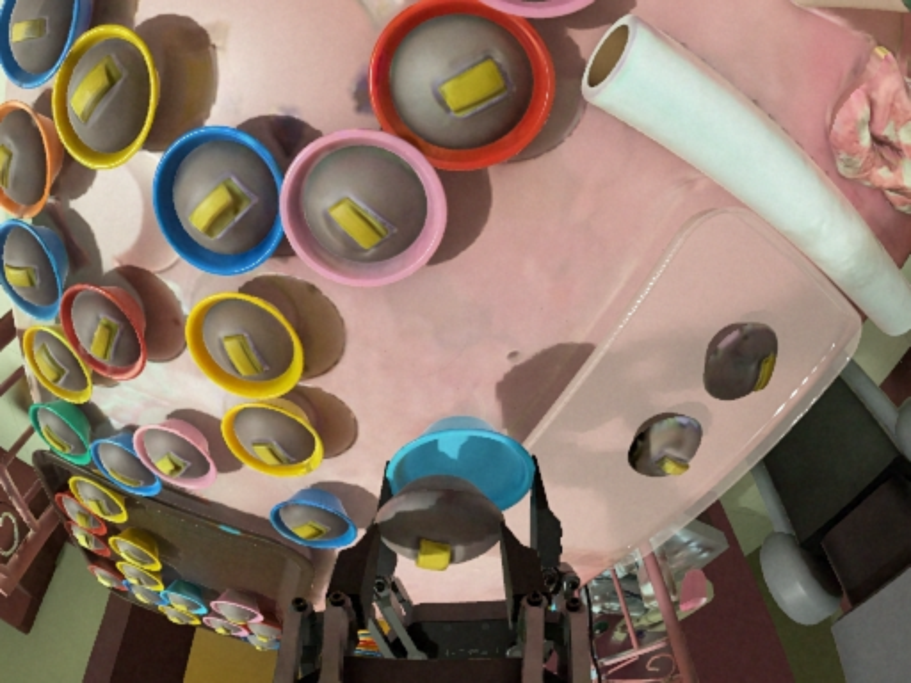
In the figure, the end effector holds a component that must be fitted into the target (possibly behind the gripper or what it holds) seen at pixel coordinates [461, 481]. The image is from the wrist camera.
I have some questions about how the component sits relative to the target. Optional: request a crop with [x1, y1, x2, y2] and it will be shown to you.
[330, 340, 610, 620]
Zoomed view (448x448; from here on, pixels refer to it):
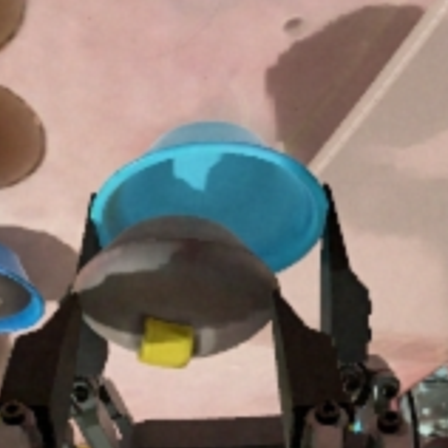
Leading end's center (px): (178, 252)
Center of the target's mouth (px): (211, 226)
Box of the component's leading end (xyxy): [112, 211, 244, 288]
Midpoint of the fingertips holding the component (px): (177, 294)
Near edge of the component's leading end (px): (176, 211)
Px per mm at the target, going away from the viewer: 1.8
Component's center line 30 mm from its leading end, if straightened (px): (179, 334)
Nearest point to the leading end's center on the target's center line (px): (212, 244)
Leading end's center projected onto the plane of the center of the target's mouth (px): (178, 234)
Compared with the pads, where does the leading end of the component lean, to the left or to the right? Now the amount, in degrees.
0°
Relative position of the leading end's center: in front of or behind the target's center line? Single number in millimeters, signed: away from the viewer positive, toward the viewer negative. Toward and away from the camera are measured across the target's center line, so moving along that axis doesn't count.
4.0
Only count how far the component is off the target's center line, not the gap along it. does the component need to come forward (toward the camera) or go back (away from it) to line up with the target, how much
forward, 4.0 mm
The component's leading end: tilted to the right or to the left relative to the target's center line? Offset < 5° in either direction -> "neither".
neither
